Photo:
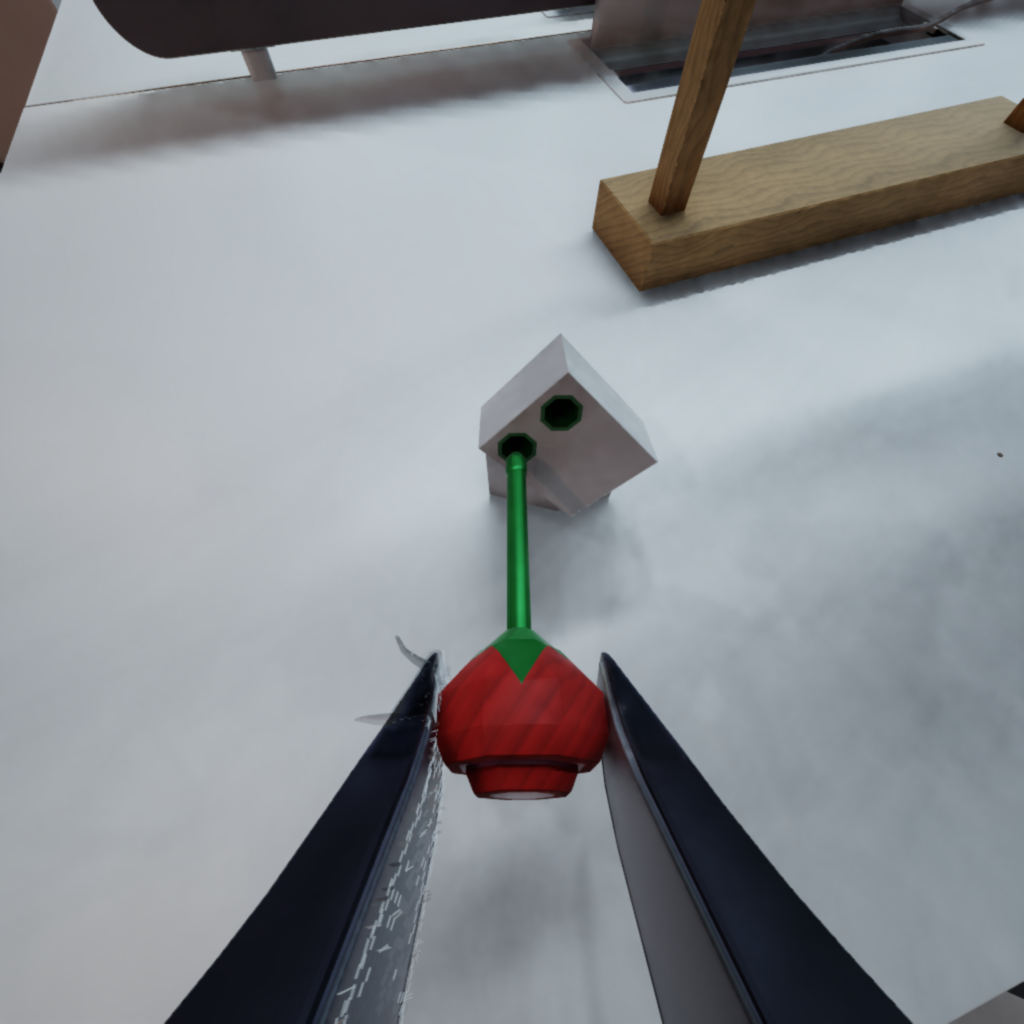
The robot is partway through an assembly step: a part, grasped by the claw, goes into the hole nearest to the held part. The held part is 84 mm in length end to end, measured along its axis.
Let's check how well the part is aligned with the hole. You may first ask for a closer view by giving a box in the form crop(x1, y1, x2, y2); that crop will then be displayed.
crop(430, 410, 580, 560)
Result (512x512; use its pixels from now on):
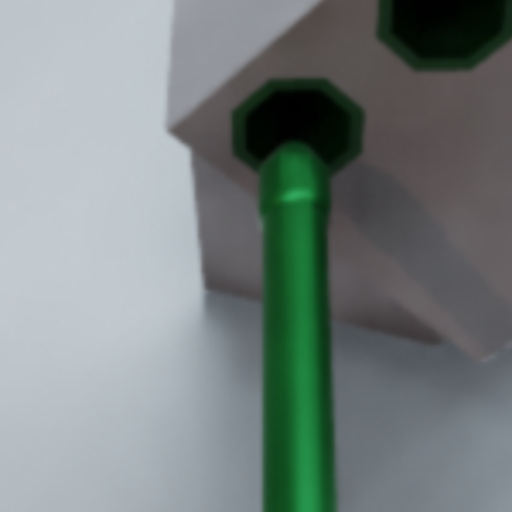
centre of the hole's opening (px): (297, 132)
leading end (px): (293, 150)
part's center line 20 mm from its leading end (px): (296, 329)
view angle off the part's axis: 44 degrees
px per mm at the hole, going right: 11.2
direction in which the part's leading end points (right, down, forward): [-0.01, -0.78, 0.62]

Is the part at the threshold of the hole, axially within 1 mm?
no
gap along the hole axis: 4 mm
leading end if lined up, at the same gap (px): (298, 165)
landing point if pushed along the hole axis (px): (292, 118)

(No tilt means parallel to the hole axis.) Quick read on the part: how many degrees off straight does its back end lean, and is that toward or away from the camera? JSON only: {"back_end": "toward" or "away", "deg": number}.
{"back_end": "away", "deg": 5}

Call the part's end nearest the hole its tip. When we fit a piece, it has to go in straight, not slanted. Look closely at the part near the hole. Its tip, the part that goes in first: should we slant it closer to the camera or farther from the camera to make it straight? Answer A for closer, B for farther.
B

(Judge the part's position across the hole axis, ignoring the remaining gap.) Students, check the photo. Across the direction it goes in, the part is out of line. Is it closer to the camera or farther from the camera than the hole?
Closer

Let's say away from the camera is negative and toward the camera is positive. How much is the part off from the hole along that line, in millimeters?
+2 mm
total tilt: 5 degrees
